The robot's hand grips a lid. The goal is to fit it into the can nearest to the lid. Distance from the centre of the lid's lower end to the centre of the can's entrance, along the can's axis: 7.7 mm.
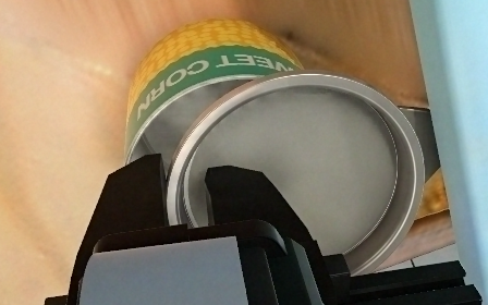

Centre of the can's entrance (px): (240, 184)
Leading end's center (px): (291, 180)
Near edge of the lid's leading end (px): (260, 81)
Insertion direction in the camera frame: [-0.16, -0.43, 0.89]
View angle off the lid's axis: 32°
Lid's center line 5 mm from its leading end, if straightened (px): (295, 190)
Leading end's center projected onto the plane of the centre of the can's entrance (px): (285, 165)
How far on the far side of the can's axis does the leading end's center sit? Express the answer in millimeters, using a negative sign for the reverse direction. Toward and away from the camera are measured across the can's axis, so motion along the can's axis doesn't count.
-1.2
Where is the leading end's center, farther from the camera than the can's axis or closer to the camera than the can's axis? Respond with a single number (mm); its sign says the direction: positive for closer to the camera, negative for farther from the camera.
1.2
